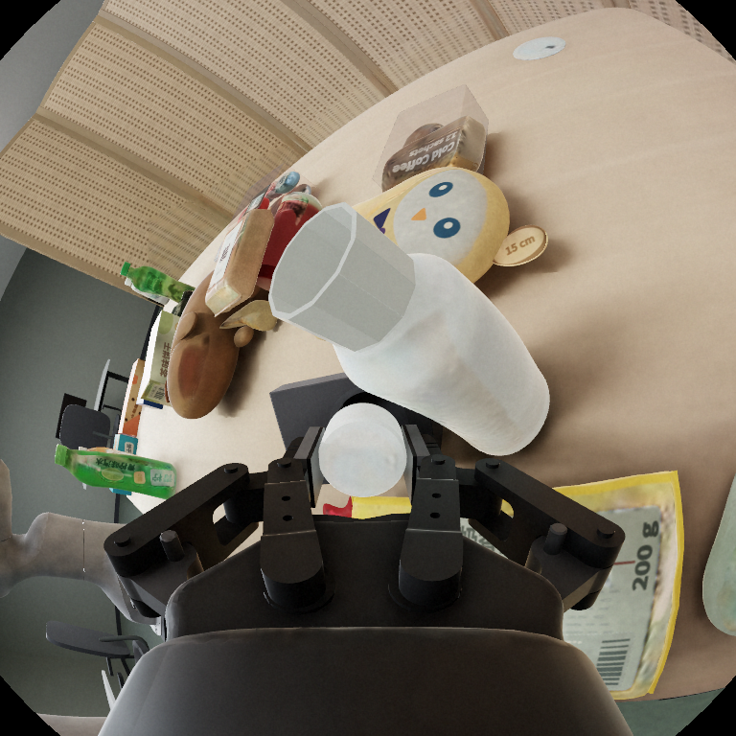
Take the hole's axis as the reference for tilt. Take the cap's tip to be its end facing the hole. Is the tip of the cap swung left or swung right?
It's swung left.
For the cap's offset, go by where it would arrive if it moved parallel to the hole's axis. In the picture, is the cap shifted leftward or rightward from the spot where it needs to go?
It's shifted leftward.
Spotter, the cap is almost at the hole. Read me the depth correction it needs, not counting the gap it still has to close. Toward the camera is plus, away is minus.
+2.6 mm
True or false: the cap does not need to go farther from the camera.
True
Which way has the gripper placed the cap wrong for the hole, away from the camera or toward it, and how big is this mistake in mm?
Away from the camera, 2.6 mm.
